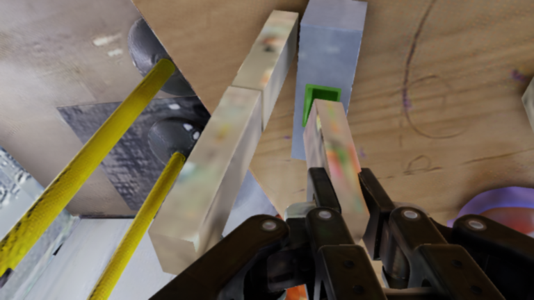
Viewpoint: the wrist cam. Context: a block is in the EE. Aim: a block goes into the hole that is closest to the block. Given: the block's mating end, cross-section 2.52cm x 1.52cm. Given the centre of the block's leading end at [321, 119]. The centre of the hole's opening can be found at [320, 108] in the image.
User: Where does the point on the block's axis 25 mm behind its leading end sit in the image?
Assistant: [327, 150]

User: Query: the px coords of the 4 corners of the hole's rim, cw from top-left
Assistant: [308, 87], [338, 91], [332, 128], [304, 124]

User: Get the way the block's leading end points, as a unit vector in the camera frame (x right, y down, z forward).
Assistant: [0.00, -0.66, 0.75]

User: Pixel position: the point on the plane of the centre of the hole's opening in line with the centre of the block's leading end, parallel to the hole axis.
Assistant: [324, 106]

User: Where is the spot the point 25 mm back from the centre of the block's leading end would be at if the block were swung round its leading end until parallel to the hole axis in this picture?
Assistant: [314, 151]

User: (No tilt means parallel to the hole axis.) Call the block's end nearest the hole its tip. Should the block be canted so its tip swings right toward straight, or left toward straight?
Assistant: Right

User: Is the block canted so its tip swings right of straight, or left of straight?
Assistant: Left

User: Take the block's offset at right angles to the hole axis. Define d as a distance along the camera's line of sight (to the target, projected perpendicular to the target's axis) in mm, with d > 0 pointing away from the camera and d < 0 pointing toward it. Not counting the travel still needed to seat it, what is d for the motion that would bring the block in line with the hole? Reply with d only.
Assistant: 2

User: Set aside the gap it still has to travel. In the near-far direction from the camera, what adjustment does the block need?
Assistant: Move it farther from the camera.

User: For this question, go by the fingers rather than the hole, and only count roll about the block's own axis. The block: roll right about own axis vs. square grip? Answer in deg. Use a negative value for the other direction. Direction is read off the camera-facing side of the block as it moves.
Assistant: +9

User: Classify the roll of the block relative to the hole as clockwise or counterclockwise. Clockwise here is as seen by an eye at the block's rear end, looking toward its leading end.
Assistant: clockwise

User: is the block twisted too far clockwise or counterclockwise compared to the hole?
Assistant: clockwise

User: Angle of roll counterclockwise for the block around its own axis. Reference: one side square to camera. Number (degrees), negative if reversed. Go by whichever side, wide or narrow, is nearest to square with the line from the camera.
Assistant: -24

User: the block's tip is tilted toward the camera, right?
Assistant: no

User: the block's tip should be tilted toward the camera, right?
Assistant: yes
